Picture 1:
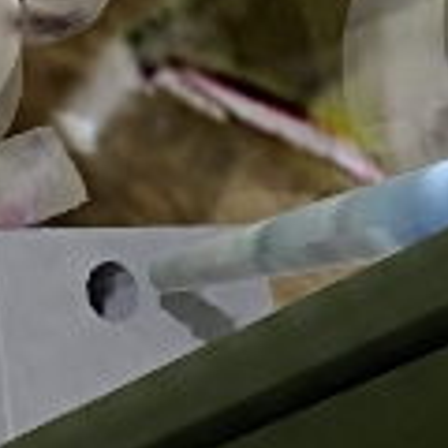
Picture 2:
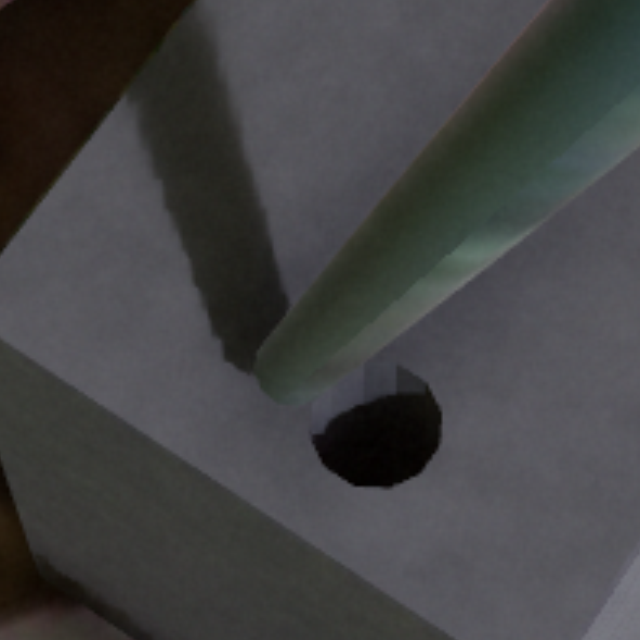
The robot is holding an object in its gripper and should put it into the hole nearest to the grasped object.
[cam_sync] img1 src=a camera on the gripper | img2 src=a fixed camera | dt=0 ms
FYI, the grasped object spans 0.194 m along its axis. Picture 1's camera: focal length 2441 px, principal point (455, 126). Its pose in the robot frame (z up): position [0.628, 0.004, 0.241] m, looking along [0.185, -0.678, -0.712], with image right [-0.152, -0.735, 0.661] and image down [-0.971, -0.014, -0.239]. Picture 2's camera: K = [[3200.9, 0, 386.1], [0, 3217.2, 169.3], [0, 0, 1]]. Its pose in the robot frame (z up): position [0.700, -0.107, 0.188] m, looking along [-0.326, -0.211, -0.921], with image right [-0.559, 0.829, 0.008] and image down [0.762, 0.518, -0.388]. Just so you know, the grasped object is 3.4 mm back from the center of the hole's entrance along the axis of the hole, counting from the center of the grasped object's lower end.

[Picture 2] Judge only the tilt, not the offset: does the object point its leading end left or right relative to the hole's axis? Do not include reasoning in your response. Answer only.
left
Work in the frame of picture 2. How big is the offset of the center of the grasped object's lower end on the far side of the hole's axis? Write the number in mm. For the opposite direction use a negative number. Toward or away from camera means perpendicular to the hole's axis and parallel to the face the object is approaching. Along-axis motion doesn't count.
+1.6
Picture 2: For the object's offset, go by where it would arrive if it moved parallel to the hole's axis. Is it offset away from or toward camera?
Away
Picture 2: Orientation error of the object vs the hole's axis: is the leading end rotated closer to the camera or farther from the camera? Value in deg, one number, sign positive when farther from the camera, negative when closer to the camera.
+5
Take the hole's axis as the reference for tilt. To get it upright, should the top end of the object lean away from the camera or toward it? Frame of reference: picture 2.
away
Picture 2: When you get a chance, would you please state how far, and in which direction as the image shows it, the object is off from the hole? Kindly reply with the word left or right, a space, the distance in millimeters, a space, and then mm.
left 3.9 mm
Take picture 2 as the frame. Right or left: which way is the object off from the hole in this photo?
It's off to the left.
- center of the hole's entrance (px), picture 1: (113, 292)
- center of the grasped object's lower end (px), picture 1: (166, 274)
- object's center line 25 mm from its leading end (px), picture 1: (261, 252)
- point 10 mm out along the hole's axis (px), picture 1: (172, 272)
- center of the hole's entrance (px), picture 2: (375, 424)
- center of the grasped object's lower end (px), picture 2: (291, 368)
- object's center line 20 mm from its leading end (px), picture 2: (424, 243)
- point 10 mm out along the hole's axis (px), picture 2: (377, 351)
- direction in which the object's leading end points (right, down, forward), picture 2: [-0.29, 0.30, 0.91]
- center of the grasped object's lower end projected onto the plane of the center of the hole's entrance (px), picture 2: (292, 393)
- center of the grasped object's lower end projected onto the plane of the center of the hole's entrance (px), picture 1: (146, 281)
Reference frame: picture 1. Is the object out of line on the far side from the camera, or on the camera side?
On the far side from the camera, 4.2 mm.
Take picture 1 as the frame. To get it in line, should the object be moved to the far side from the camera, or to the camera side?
To the camera side, 4.2 mm.
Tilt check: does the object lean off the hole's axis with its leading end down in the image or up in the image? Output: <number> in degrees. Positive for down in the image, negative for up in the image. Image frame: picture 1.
-2
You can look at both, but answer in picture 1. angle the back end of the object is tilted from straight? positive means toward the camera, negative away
+17°
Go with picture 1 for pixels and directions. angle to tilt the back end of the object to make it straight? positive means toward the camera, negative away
-17°
